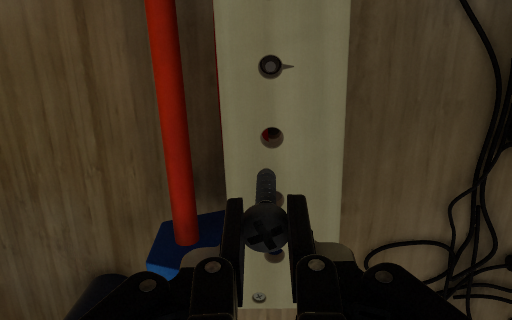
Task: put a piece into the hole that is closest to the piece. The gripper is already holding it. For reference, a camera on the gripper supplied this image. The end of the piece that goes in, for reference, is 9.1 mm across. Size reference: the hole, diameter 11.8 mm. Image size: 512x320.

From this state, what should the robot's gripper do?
Swing the piece's back end 3° toward the viewer, pivoting on its leading end. Move the piece 3 mm to the right and 2 mm toward the viewer. Then guide it straight in.
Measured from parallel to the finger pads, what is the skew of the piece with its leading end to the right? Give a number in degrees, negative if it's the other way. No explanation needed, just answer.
1
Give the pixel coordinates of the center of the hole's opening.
(272, 137)
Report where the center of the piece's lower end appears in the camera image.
(266, 172)
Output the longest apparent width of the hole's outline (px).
22 px
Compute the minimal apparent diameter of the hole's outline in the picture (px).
20 px
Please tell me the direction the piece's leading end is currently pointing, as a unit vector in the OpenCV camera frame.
[0.03, -0.46, 0.89]
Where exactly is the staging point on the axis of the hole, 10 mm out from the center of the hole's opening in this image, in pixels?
(272, 144)
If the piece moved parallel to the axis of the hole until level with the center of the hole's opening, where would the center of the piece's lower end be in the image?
(267, 140)
